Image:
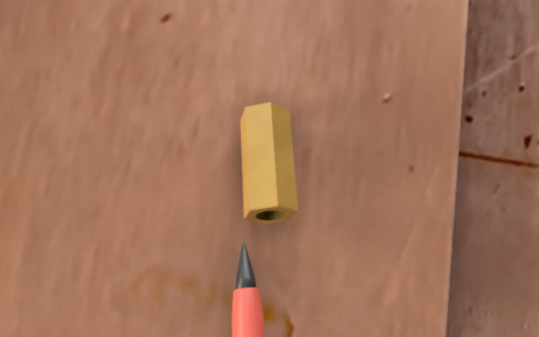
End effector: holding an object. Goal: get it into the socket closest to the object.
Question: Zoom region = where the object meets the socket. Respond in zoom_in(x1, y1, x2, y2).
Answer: zoom_in(140, 147, 330, 337)
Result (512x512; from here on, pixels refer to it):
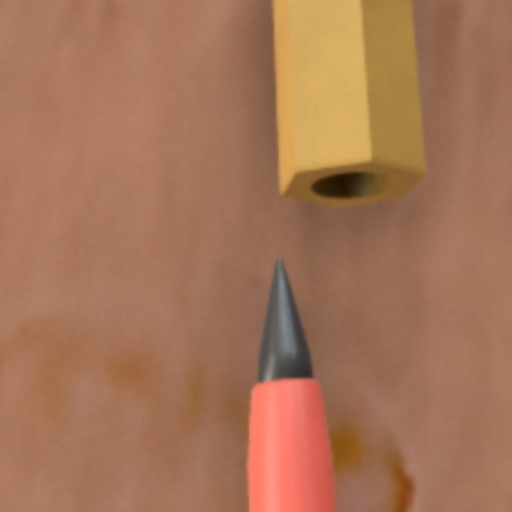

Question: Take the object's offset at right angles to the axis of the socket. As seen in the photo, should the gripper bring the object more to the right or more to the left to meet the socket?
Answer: It should bring it more to the right.

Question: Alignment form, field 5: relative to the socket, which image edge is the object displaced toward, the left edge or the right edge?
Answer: Left edge

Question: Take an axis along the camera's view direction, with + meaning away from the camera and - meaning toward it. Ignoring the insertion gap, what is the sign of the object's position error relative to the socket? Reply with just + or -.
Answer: -

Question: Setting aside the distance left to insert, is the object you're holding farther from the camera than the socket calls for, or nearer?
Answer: Nearer

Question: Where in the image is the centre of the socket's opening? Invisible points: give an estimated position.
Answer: (352, 185)

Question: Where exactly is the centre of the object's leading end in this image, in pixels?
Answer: (279, 259)

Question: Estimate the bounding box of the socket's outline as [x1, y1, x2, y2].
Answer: [310, 172, 393, 198]

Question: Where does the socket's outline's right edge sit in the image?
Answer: (394, 183)

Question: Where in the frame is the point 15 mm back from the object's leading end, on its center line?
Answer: (286, 397)

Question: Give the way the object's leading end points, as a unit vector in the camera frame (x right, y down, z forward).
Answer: [-0.08, -0.92, 0.39]

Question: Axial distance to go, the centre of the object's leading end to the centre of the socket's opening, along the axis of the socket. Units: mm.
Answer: 9.4 mm

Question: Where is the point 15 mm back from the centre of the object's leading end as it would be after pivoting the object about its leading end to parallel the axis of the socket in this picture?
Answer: (283, 397)

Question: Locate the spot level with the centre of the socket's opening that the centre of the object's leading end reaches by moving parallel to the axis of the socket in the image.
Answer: (276, 178)
